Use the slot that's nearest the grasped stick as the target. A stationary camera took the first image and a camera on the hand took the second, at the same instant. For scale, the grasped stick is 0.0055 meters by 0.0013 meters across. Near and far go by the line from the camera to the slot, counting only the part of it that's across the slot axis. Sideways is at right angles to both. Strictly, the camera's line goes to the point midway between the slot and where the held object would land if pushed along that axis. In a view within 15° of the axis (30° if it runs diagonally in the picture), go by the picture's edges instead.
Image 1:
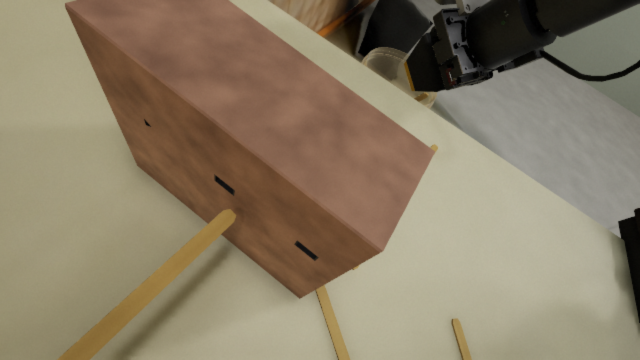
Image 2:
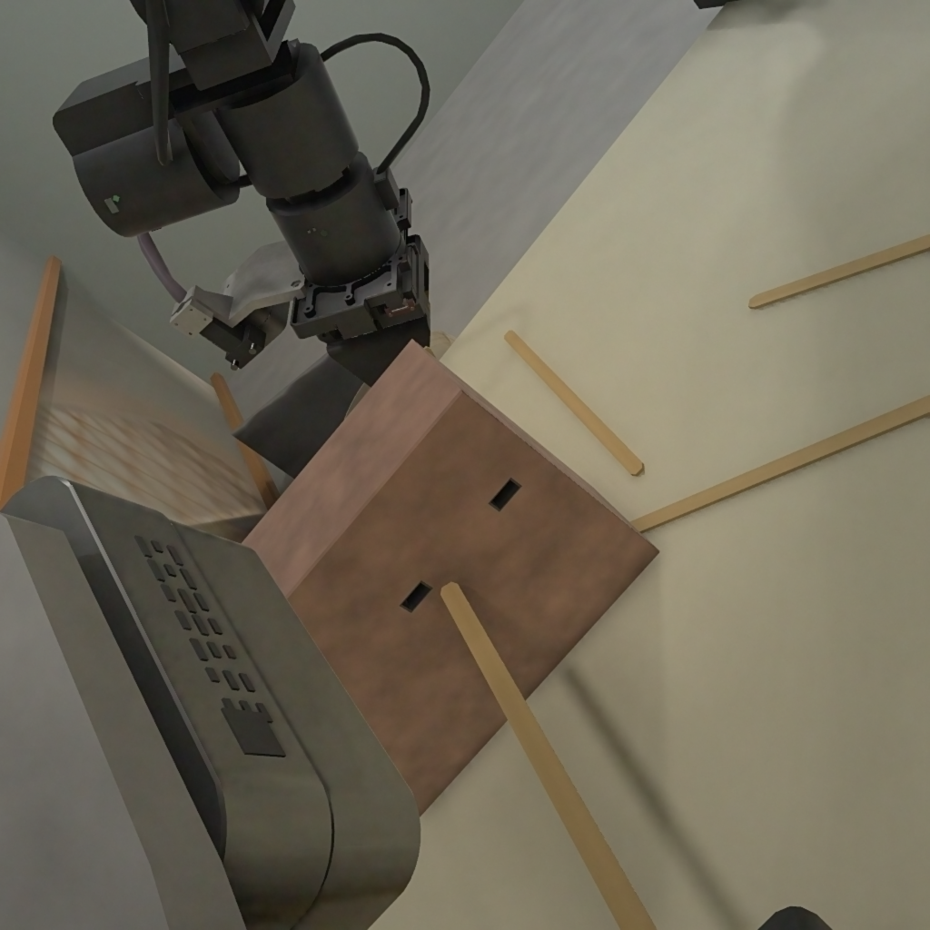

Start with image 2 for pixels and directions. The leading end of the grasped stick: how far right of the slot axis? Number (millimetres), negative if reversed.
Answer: 9.0
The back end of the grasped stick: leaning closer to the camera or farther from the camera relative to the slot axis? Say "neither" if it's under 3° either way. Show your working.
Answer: Leading end at [447, 586]
50 mm back along its center line: [514, 706]
If it were straight, that would be at [514, 700]
The difference has a component of 5.3 px farther from the camera
At about 3.2 px/mm, that's 5.3 / 3.2 = 1.7 mm
Its back end leans asin(1.7 / 50) = 2° that way, so its leading end points closer to the camera
So: neither
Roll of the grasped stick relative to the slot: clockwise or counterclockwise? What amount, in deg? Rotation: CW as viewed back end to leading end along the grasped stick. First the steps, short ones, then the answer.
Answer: Across its leading end, its midline runs from [440, 590] to [454, 581]
Matched to the slot, that would run from [441, 592] to [453, 579]
So it's rolled about 20° clockwise
So: Clockwise, 20°
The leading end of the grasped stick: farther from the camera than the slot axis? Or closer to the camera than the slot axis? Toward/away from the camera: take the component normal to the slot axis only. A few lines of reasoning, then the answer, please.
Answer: Image 2: leading end at [447, 586], slot at [416, 596]
Image 1: leading end at [232, 212], slot at [224, 185]
Let g be the gap along the axis, d the offset away from image 2's camera, and s the offset to the right in image 2
s ≈ 9.0 mm
In image 2 it looks 1.5 mm out along the axis: 0.59 g + 0.8 d - 0.02 s = 1.5
In image 1 it looks 4.4 mm out along the axis: 0.94 g + 0.35 d + 0.02 s = 4.4
Solving: g = 5.1 mm, d = -1.7 mm
So: Closer
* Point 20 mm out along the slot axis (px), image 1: [179, 224]
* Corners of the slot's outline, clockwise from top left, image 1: [215, 175], [233, 189], [232, 194], [215, 181]
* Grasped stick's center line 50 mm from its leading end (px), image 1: [90, 343]
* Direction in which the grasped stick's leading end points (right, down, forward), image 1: [0.56, -0.62, 0.55]
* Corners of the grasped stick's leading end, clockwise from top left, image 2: [439, 589], [453, 580], [455, 583], [441, 592]
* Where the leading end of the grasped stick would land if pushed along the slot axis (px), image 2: [441, 576]
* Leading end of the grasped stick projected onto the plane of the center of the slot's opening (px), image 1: [242, 202]
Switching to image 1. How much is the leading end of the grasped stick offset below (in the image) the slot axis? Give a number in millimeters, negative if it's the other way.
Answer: 9.1
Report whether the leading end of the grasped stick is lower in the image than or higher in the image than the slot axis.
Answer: Lower
